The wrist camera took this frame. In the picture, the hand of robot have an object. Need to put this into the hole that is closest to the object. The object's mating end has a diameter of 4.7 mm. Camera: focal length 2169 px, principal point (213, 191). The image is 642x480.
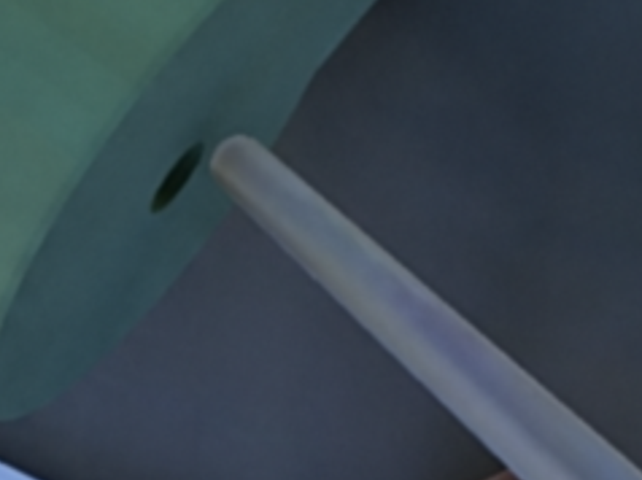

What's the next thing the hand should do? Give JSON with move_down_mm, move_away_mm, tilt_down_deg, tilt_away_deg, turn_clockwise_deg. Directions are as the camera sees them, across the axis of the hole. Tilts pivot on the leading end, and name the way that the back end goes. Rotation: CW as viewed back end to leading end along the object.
{"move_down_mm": 3.5, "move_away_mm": 2.0, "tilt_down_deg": -7, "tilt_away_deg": 8, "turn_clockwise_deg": 0}

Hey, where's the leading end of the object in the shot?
(220, 147)

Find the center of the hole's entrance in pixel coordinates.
(177, 177)

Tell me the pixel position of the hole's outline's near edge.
(168, 172)

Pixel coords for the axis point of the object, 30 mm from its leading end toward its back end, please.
(541, 440)

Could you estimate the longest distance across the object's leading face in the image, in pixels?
57 px

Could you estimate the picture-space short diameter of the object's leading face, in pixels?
21 px

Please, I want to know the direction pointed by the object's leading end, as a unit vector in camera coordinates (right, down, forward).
[-0.69, -0.64, 0.35]

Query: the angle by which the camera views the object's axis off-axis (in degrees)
69°

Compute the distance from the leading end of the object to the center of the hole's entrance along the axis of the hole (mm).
1.7 mm

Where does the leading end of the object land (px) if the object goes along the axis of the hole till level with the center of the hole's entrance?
(201, 133)

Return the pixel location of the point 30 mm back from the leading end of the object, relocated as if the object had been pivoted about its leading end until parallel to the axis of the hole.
(580, 403)

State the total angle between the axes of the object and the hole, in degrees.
11°
